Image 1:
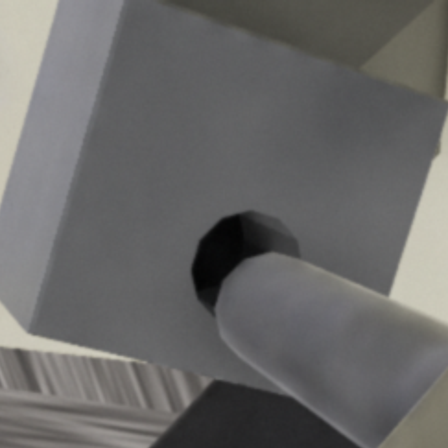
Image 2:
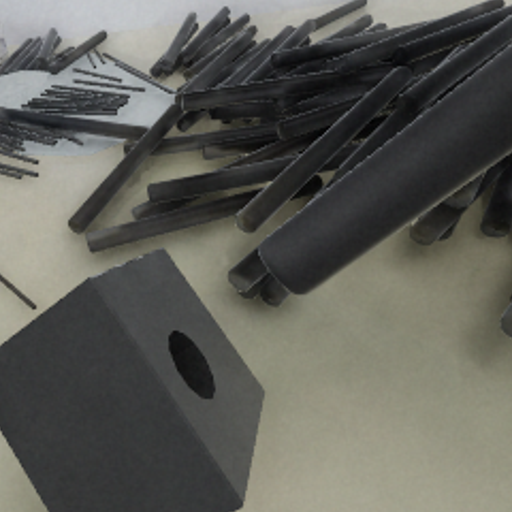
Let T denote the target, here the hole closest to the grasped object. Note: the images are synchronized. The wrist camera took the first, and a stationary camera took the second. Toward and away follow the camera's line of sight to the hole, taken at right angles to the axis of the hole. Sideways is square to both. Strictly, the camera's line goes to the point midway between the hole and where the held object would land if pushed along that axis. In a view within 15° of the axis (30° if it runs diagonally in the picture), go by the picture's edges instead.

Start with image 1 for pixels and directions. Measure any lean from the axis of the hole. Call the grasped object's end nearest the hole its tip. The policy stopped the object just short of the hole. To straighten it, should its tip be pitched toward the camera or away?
Its tip should be pitched toward the camera.

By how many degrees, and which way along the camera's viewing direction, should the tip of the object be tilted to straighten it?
5° toward the camera

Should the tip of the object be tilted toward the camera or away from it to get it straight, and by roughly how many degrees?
Toward the camera, 5°

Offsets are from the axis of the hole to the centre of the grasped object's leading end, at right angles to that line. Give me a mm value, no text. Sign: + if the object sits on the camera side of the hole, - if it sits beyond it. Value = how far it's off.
5.3

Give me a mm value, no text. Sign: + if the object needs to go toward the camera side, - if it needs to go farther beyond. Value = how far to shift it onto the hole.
-5.3

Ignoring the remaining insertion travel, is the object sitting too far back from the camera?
No.
